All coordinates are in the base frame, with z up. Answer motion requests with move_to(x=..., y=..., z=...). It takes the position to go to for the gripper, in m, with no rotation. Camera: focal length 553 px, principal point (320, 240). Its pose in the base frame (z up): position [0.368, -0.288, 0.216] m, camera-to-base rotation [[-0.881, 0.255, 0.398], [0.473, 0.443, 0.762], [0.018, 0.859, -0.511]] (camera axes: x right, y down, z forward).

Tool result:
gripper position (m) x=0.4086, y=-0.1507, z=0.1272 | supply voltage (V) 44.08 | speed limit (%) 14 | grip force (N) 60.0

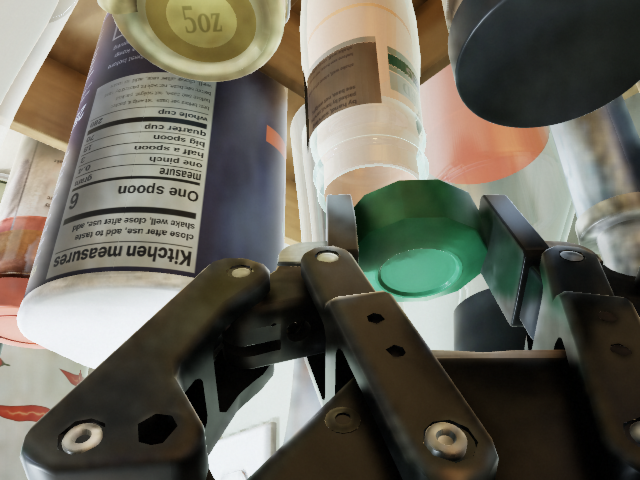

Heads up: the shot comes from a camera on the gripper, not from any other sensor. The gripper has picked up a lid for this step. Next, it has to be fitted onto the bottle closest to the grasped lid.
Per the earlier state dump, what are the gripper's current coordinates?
x=0.4086, y=-0.1507, z=0.1272
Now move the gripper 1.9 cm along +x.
move_to(x=0.4276, y=-0.1507, z=0.1272)
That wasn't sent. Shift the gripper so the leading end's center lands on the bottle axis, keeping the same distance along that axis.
move_to(x=0.4188, y=-0.1541, z=0.1272)
